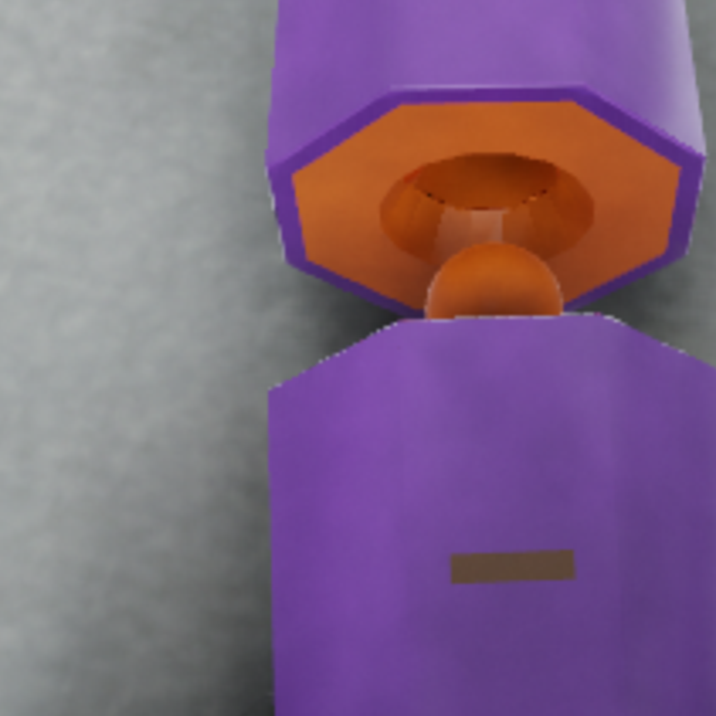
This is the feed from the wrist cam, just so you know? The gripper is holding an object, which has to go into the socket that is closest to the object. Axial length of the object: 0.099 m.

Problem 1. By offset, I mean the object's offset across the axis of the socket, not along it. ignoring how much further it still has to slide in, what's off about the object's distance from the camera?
it's too far
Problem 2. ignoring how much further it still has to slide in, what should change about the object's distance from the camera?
make it closer
